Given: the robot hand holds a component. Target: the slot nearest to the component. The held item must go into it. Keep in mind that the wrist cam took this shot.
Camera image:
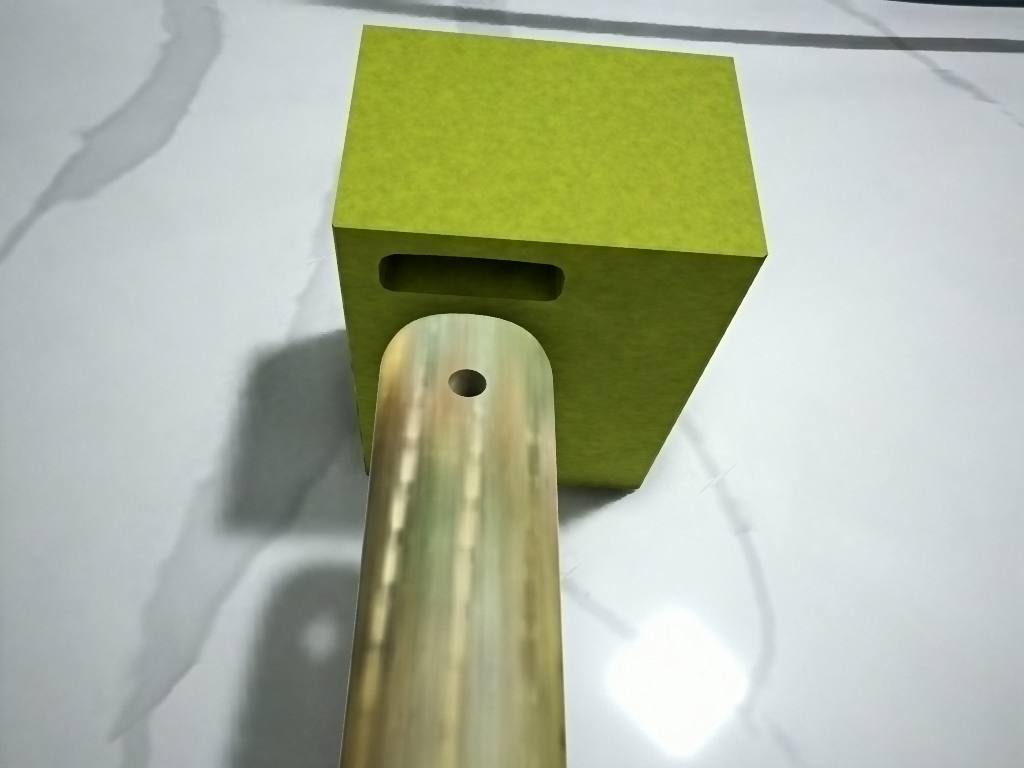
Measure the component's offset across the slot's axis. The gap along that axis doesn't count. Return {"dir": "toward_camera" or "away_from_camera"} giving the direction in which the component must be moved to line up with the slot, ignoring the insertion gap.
{"dir": "toward_camera"}
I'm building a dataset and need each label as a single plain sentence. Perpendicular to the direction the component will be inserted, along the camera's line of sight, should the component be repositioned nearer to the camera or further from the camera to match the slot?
It should be repositioned nearer to the camera.
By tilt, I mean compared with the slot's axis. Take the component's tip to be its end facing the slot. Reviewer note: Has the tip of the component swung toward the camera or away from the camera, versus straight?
The tip has swung 14° away from the camera.
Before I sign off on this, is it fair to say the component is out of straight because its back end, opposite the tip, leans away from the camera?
No
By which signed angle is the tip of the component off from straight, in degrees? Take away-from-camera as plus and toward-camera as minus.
+14°
